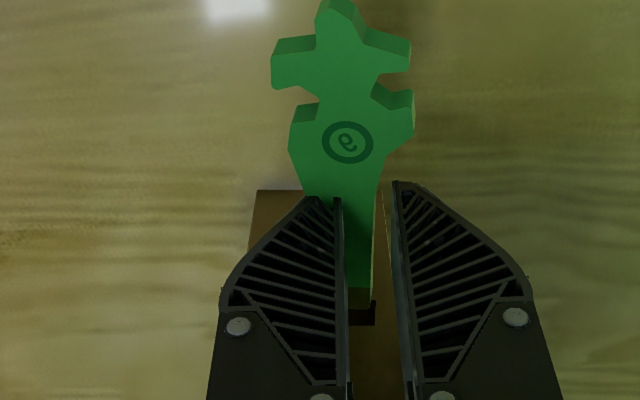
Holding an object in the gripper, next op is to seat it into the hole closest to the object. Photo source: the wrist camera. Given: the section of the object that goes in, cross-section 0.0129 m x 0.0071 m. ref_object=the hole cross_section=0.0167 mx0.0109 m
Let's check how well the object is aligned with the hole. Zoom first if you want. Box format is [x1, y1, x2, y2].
[230, 110, 480, 360]
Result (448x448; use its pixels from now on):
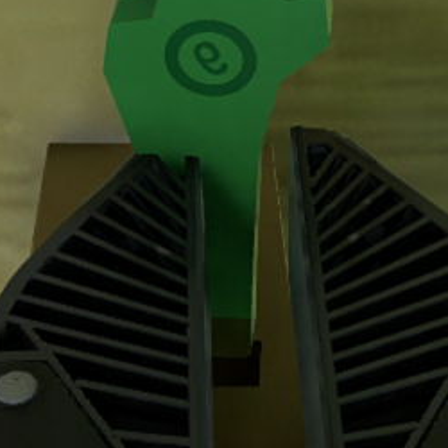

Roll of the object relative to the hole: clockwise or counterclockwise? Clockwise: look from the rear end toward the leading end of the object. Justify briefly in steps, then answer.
Across its leading end, its midline runs from [166, 338] to [247, 346]
Matched to the hole, that would run from [165, 342] to [248, 341]
So it's rolled about 8° clockwise
Answer: clockwise

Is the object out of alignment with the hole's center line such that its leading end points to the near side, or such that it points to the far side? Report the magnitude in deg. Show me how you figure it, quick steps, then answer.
If it were straight, the object would be seen about 52° from end-on
It's seen about 42° from end-on
Its rear end leans 52 - 42 = 10° to the near side, so its leading end points to the far side
Answer: 10° to the far side

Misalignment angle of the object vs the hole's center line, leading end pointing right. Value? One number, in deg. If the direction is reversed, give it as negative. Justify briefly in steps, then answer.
Leading end at [206, 342]
50 mm back along its center line: [205, 67]
If it were straight, that would be at [213, 33]
The difference has a component of 7.3 px left
At about 7.92 px/mm, that's 7.3 / 7.92 = 0.9 mm
Its rear end leans asin(0.9 / 50) = 1° that way, so its leading end points right
Answer: 1

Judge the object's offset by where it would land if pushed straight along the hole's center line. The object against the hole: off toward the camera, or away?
toward the camera

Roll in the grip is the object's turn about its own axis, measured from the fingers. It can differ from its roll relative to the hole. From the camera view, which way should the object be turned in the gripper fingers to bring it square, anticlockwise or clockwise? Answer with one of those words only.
anticlockwise

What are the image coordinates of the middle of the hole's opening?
[207, 362]

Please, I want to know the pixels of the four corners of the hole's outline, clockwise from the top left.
[152, 340], [261, 340], [265, 386], [151, 386]

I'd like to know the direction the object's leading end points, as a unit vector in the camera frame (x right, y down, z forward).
[0.03, 0.77, 0.64]

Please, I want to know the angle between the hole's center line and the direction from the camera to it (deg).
51

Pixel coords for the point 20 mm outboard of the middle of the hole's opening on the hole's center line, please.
[210, 252]

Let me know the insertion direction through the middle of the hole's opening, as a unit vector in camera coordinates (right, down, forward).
[0.00, 0.86, 0.51]

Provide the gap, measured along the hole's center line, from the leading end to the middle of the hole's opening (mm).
4.4

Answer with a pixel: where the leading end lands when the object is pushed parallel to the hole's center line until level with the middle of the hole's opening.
[206, 365]

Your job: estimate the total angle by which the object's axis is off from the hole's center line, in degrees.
10
